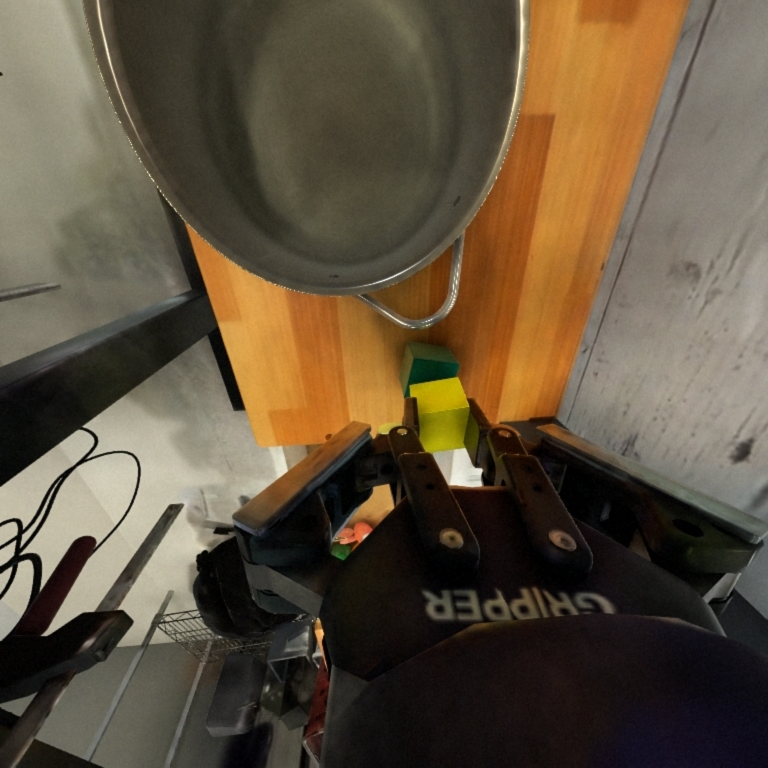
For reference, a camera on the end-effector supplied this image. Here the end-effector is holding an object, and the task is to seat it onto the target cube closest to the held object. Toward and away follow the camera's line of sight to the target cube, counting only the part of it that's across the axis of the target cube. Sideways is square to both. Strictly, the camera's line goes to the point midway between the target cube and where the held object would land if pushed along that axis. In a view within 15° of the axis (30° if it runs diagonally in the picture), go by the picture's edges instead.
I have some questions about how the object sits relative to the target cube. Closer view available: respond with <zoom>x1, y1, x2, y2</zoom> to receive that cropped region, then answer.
<zoom>350, 300, 490, 440</zoom>
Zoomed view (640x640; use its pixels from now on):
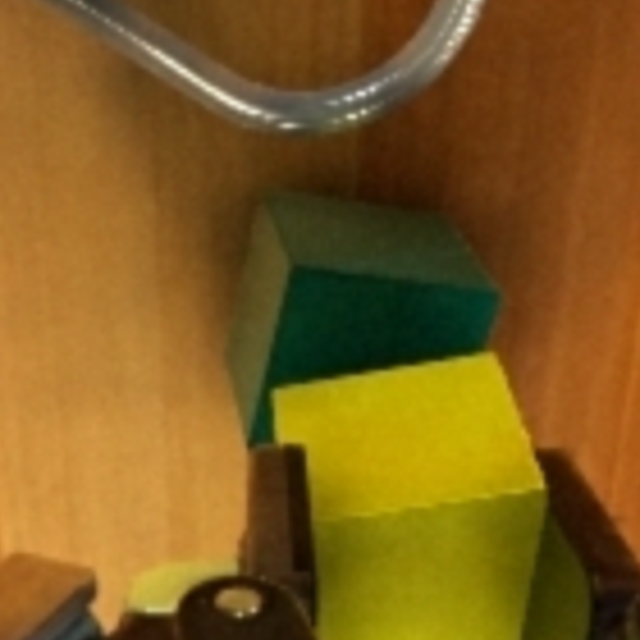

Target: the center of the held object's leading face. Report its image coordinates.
(394, 457)

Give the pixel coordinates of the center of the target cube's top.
(372, 376)

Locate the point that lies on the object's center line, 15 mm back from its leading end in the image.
(410, 527)

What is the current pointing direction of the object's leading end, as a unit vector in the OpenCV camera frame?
[0.02, -0.54, 0.84]

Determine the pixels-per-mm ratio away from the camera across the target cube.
6.3

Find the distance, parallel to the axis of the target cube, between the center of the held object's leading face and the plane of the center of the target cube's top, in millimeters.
7.6 mm

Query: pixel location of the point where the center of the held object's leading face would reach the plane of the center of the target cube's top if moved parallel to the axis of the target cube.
(381, 428)

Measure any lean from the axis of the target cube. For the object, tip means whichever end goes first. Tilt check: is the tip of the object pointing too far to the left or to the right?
right

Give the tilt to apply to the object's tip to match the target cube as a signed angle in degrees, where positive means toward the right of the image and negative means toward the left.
-6°

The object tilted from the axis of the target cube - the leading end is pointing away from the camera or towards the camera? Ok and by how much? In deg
1 degree towards

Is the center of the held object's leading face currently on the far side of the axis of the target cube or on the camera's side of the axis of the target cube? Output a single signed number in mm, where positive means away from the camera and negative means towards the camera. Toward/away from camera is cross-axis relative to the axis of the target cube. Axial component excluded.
+8.5

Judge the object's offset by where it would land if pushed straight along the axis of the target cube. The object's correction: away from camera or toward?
Toward the camera.

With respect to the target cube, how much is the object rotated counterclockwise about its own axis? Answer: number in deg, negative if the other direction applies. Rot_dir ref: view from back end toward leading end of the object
+22

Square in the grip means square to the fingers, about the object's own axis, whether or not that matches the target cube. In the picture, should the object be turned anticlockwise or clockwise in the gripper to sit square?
clockwise

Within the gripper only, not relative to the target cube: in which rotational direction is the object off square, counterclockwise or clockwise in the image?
Counterclockwise

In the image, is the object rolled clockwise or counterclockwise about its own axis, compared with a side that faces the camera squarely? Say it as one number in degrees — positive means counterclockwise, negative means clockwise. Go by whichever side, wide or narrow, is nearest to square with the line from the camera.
-4
